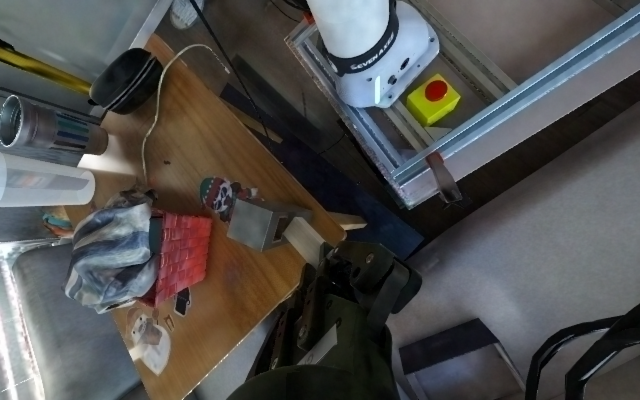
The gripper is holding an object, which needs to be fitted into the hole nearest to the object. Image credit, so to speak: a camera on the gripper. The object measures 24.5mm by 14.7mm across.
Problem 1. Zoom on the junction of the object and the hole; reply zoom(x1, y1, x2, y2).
zoom(240, 190, 340, 290)
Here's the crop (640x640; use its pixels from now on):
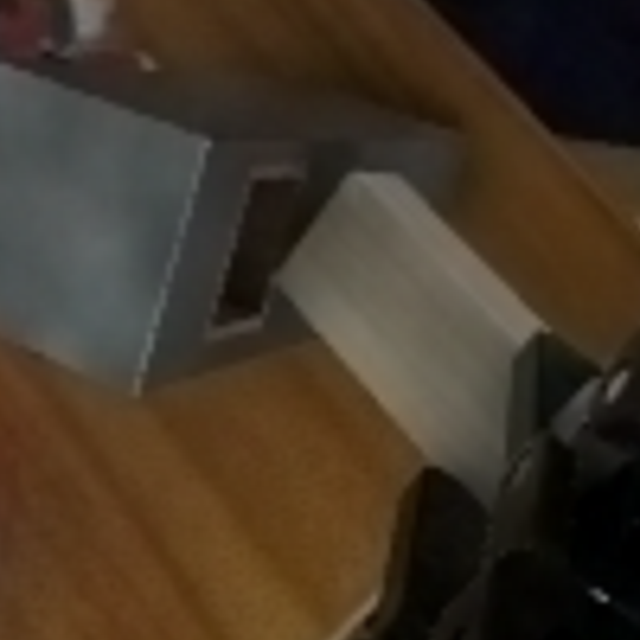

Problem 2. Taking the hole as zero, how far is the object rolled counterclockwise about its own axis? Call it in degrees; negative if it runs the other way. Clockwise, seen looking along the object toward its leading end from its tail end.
+0.2

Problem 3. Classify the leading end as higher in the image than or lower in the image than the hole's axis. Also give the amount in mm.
Higher, 8.6 mm

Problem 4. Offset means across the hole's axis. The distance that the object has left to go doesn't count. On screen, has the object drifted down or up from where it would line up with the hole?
Up

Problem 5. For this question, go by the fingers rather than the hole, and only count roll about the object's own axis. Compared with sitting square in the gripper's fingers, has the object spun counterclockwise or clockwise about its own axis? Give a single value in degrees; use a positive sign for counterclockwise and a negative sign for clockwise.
+0.7

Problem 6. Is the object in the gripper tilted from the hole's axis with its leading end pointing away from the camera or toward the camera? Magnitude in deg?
Away, 3.6°

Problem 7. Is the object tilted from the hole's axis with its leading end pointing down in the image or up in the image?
Up

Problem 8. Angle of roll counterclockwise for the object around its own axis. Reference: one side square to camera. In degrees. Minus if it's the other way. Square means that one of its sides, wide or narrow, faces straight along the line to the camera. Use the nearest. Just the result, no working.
+24.5

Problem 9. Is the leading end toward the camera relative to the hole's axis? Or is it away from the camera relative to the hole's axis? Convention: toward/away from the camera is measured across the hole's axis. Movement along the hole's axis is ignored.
Away

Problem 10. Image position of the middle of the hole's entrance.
(257, 250)

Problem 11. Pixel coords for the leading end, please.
(335, 225)

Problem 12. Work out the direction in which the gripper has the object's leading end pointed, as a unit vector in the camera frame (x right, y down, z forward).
[-0.67, -0.60, 0.43]

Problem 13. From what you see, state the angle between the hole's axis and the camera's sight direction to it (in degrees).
62.6°

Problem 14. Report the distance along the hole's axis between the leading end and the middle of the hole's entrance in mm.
6.2 mm

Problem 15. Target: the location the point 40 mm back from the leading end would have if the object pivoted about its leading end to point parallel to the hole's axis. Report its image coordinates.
(542, 303)

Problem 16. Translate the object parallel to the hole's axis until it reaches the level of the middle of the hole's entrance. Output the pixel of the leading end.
(305, 213)
